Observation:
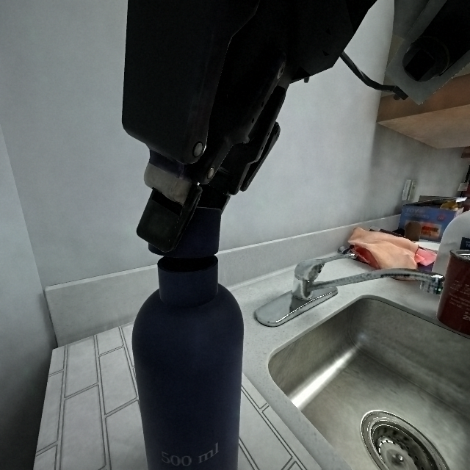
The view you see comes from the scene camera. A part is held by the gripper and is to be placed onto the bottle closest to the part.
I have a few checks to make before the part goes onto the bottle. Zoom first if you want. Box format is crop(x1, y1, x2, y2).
crop(130, 200, 240, 310)
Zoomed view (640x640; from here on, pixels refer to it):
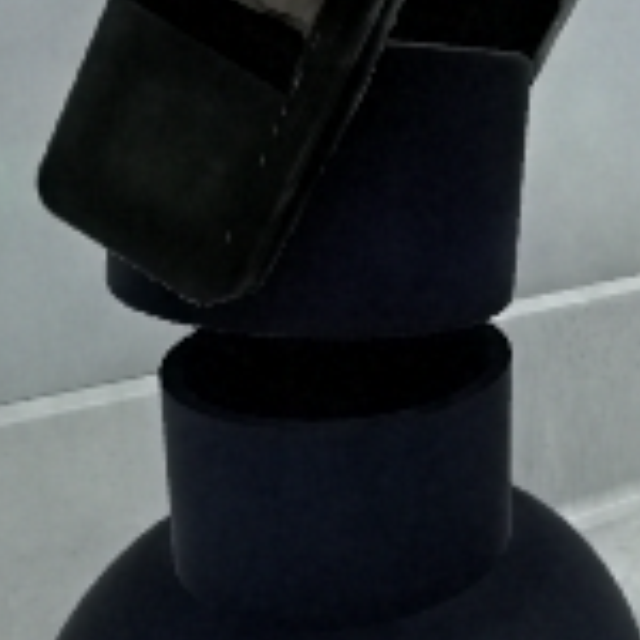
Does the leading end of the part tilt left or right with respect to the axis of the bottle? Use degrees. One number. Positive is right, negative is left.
-5
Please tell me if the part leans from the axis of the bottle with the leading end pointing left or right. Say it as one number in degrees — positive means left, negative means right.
5
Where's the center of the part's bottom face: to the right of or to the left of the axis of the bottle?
left
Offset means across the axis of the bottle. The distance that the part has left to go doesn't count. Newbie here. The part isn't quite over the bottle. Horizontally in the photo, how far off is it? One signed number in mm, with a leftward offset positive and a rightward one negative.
+2.1 mm
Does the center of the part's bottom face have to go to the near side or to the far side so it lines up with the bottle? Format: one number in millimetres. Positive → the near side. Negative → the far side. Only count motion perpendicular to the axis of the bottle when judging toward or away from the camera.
4.2
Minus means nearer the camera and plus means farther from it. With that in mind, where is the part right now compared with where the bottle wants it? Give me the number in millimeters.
+4.2 mm
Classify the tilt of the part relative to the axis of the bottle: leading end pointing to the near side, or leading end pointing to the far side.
near side
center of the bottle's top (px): x=340, y=353
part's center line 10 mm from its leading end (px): x=322, y=200
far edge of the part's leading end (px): x=315, y=253
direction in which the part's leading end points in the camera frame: [-0.09, 0.99, 0.13]
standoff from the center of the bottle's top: 5.7 mm
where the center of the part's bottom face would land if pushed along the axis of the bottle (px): x=319, y=339
